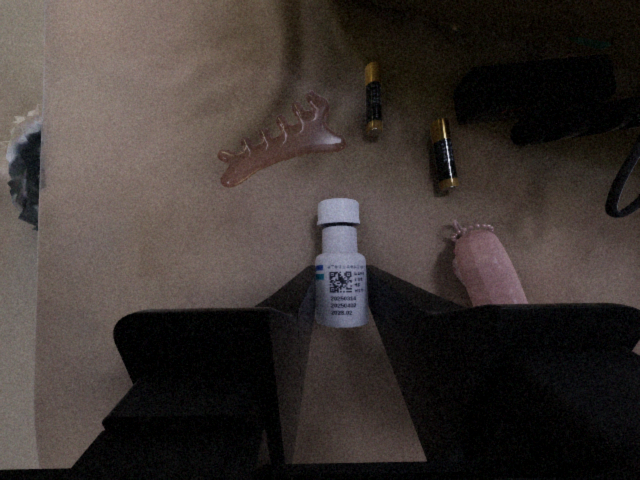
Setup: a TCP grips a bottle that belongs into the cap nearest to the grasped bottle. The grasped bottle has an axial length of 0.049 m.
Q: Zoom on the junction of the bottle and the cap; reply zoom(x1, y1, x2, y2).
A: zoom(280, 170, 460, 350)
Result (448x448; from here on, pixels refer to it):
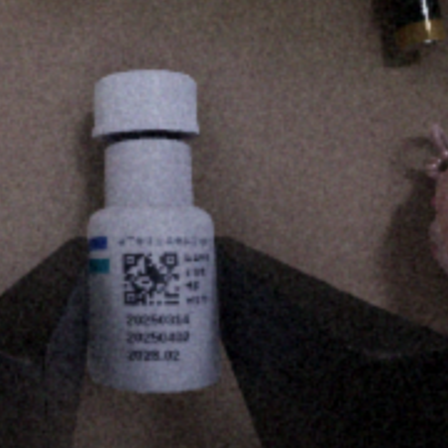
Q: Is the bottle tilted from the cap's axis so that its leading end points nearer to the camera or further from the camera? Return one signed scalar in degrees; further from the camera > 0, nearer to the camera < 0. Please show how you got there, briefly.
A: If it were straight, the bottle would be seen about 84° from end-on
It's seen about 75° from end-on
Its rear end leans 84 - 75 = 9° nearer to the camera, so its leading end points further from the camera
Answer: 9
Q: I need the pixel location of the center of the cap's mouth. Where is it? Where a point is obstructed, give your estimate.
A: x=145, y=137
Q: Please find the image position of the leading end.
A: x=147, y=150
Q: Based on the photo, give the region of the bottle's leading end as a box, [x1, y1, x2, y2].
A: [105, 138, 189, 160]
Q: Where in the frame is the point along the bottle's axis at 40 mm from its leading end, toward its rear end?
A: x=153, y=336
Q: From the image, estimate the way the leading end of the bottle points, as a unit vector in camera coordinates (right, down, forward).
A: [-0.01, -0.98, 0.22]
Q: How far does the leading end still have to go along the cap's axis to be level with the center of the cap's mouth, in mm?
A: 3.6 mm
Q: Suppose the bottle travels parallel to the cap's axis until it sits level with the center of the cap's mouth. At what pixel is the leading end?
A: x=146, y=134
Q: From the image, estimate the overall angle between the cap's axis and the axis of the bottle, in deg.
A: 9°
